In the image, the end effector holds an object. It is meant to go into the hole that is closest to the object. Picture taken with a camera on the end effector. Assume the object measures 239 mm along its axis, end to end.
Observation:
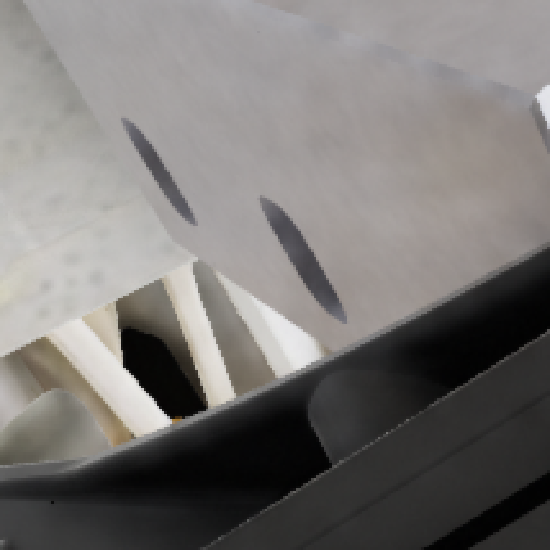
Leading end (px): (98, 431)
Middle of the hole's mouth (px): (303, 260)
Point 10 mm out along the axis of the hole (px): (245, 308)
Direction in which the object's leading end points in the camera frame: [0.75, -0.61, 0.27]
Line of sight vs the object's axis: 78 deg
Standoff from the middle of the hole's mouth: 35.4 mm
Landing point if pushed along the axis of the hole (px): (315, 253)
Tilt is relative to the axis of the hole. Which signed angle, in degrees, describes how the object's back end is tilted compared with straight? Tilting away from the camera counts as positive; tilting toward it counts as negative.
-8°
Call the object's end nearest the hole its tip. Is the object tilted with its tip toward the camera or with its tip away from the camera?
It's tilted 8° with its tip away from the camera.
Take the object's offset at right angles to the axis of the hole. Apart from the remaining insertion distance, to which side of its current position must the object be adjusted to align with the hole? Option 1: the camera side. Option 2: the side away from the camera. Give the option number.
2
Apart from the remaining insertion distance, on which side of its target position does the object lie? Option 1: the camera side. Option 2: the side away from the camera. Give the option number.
1
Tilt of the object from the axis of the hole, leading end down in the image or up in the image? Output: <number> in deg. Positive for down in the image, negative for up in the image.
-2
